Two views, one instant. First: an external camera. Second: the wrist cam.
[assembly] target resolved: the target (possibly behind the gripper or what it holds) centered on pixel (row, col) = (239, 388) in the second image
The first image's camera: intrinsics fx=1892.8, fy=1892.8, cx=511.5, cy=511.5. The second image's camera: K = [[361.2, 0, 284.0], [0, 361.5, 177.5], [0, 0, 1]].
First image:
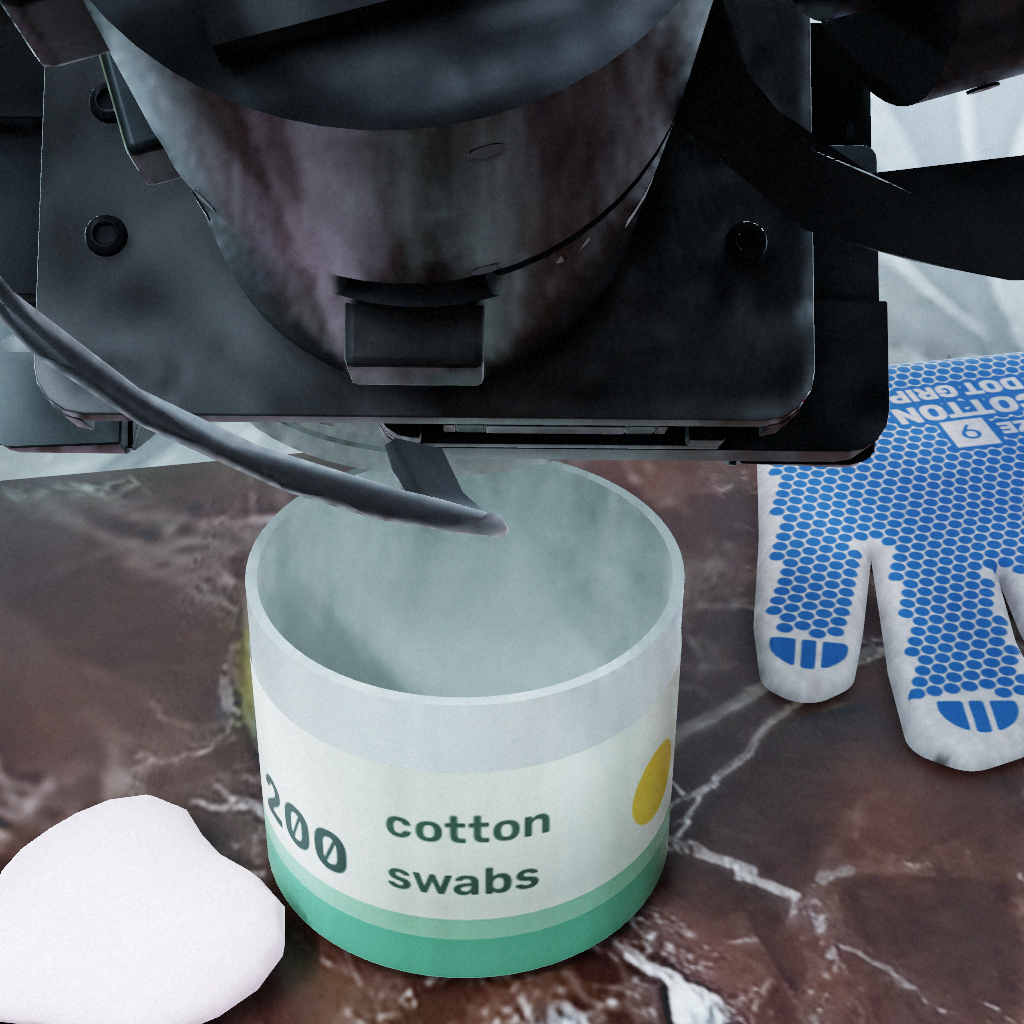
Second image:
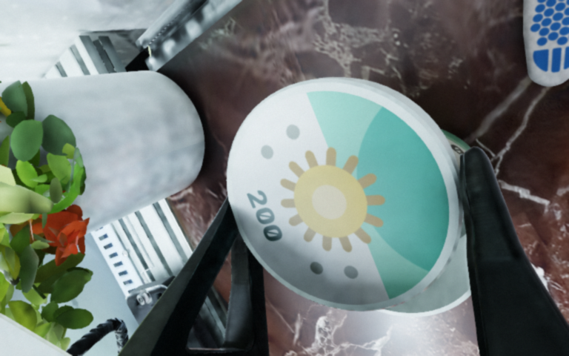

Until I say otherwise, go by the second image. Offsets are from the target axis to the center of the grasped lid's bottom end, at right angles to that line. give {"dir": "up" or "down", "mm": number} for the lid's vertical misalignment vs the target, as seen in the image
{"dir": "up", "mm": 28.7}
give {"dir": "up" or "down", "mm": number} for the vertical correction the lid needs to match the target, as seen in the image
{"dir": "down", "mm": 28.7}
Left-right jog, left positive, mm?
-14.8 mm
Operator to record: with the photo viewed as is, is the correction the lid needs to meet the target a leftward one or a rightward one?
Rightward
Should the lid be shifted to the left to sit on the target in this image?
No
